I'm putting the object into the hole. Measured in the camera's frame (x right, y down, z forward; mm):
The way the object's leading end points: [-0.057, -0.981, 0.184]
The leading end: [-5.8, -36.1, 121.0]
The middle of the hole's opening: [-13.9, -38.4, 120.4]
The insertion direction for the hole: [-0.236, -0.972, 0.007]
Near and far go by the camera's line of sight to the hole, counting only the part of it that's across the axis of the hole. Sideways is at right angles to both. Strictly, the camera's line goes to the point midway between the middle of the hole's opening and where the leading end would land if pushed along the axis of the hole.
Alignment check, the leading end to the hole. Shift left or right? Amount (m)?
0.007 m left
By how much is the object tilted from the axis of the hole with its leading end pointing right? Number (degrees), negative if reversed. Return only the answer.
10
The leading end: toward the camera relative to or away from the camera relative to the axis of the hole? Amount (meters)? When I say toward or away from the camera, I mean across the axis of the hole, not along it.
0.001 m away
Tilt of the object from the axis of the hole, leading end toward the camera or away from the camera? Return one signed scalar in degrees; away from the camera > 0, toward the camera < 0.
10
